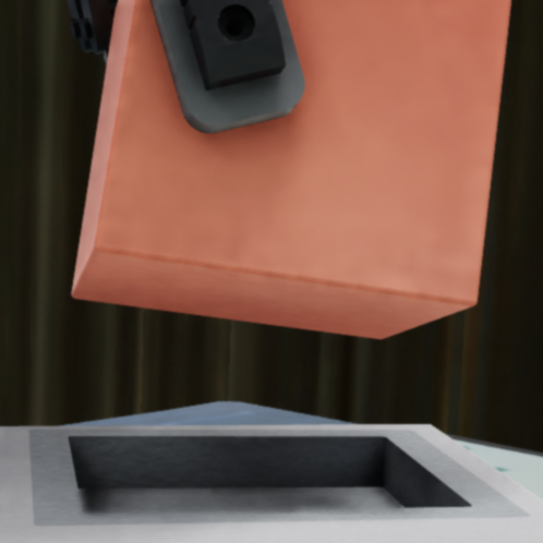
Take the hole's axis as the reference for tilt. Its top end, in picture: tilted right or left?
right
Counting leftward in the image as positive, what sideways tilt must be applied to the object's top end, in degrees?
4.9°
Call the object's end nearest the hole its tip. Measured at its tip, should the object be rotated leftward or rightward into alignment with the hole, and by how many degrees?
Rightward, 4.9°
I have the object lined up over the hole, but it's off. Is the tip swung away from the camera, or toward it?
Toward the camera.
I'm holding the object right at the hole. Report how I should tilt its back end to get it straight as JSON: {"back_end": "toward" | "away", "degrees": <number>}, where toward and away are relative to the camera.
{"back_end": "toward", "degrees": 14.3}
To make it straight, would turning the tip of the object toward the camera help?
No
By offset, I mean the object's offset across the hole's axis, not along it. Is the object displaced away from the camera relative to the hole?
No
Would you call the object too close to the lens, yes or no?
Yes
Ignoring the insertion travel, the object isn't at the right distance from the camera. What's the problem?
It's too close to the camera.
